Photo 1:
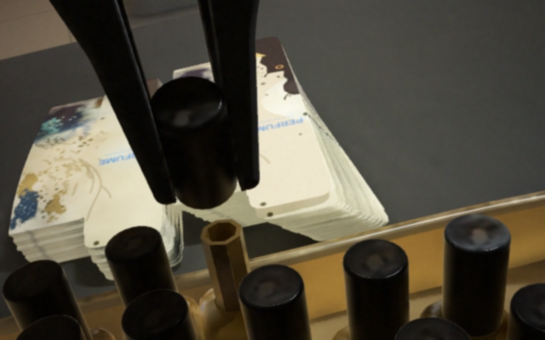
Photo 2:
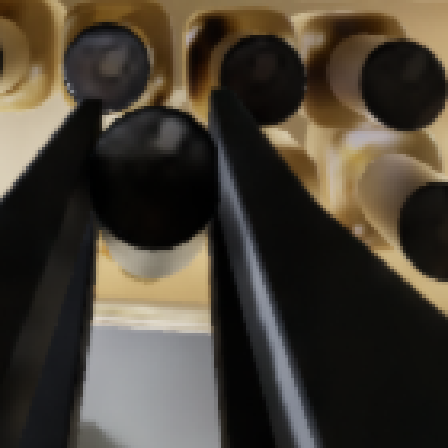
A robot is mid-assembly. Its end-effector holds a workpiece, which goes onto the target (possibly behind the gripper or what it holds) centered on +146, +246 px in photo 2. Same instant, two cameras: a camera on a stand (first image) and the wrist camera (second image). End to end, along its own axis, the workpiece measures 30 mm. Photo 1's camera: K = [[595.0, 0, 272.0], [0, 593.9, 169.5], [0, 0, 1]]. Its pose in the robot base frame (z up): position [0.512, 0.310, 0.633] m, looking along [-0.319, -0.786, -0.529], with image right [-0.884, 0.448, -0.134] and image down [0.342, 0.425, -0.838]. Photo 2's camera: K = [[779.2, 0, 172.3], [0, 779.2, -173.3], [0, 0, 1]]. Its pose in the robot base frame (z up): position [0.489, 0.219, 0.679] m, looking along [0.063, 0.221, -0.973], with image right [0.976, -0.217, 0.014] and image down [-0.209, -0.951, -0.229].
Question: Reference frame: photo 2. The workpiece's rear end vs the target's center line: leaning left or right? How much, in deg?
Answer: 1° right
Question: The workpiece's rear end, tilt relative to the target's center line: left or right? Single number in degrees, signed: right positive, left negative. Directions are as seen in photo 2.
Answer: 1
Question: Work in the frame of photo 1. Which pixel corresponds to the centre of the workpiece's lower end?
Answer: [205, 184]
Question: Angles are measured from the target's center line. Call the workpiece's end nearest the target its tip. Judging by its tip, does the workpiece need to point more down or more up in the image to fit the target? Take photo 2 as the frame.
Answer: up
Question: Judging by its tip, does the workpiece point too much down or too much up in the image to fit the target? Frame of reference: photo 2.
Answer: down
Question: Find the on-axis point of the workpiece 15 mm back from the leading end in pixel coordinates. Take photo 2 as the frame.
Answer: [154, 197]
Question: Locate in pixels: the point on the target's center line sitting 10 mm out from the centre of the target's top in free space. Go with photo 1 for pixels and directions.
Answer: [214, 202]
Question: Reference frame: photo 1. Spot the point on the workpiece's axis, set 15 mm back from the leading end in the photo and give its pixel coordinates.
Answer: [196, 145]
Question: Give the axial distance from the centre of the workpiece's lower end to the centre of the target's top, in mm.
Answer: 22.6
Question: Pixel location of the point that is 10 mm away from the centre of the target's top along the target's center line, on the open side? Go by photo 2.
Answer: [145, 264]
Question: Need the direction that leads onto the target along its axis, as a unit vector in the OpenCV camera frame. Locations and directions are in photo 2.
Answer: [-0.01, 0.23, 0.97]
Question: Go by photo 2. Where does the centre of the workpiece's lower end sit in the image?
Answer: [154, 217]
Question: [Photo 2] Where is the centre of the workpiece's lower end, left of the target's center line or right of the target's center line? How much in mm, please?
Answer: 1.5 mm right
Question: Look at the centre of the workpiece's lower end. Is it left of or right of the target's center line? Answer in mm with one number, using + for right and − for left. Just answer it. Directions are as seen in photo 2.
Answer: 1.5
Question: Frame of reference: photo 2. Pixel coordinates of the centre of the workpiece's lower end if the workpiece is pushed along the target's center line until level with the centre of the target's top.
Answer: [155, 183]
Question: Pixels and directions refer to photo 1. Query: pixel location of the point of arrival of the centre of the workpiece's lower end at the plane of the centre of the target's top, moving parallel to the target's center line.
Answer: [222, 254]
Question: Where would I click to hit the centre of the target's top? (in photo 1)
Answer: [221, 231]
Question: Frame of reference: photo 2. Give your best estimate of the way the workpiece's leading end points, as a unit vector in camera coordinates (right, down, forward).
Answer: [-0.02, 0.58, 0.81]
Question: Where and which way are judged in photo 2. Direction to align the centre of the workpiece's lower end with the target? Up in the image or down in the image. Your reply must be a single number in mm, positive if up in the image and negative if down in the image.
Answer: -9.9
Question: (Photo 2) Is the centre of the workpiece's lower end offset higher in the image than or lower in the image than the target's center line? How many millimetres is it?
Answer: 9.9 mm higher
